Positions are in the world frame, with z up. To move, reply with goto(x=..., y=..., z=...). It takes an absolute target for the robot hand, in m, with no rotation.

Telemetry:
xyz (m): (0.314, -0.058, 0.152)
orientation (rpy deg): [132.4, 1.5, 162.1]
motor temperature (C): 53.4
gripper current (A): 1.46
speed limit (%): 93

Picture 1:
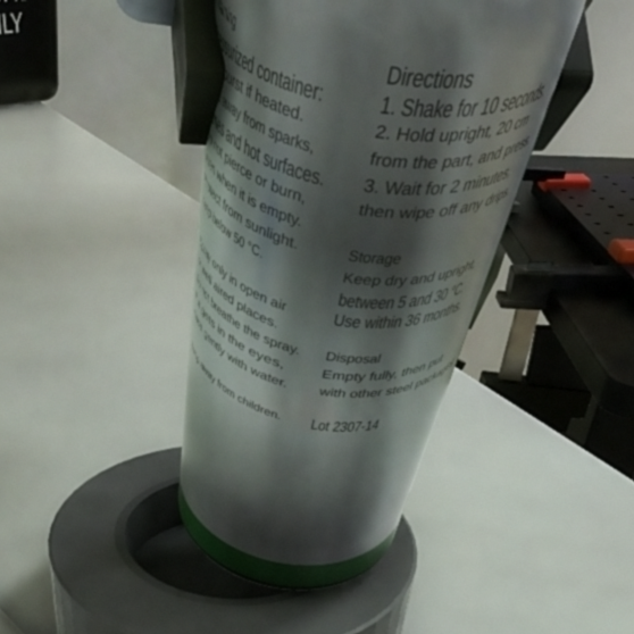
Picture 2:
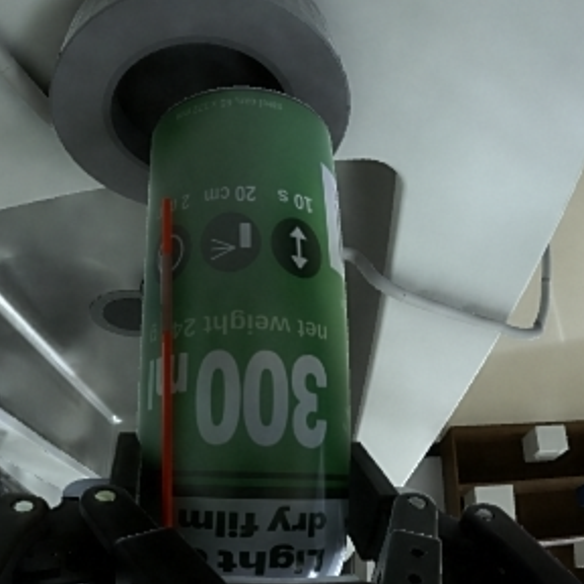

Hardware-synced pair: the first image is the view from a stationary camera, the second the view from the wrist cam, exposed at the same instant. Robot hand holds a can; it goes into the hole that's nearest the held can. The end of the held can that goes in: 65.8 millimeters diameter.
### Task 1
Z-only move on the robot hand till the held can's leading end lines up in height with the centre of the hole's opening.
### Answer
goto(x=0.314, y=-0.058, z=0.143)
